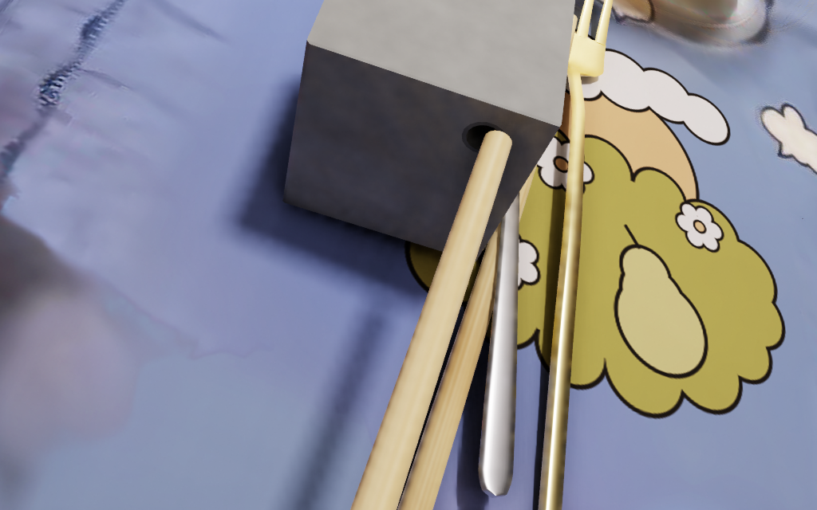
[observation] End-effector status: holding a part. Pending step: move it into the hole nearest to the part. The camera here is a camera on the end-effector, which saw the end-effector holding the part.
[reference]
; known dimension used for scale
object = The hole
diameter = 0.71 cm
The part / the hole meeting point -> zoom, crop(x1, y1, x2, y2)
crop(400, 30, 620, 250)
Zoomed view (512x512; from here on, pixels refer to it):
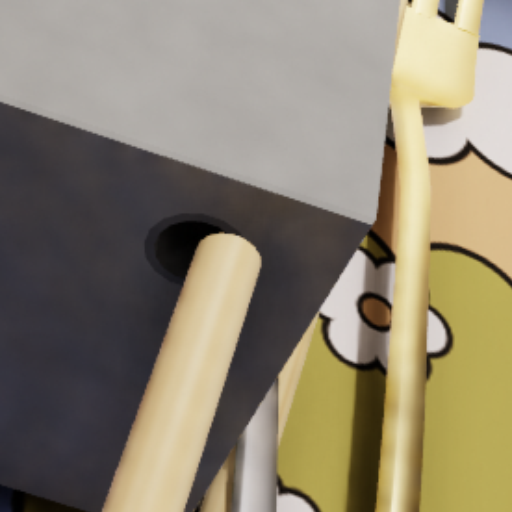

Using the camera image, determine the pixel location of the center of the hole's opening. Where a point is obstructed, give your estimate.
(196, 252)

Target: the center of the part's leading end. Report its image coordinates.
(230, 250)

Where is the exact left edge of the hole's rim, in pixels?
(154, 244)

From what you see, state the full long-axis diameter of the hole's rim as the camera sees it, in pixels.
84 px

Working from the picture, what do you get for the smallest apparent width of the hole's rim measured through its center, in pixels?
59 px

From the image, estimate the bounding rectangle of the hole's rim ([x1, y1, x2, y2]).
[154, 221, 238, 281]

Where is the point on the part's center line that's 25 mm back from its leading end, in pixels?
(149, 490)

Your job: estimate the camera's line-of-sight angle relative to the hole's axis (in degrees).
46°

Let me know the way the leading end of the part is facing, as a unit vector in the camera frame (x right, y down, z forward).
[0.31, -0.79, 0.53]

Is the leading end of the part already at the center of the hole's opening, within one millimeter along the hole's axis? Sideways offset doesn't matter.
No

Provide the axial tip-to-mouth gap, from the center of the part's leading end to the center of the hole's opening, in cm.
0.37 cm

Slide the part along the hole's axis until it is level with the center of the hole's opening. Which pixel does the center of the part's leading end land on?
(236, 219)

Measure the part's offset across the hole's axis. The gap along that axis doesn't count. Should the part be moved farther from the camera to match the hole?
Yes

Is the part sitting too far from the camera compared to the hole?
No

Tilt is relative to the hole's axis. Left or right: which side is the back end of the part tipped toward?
Left
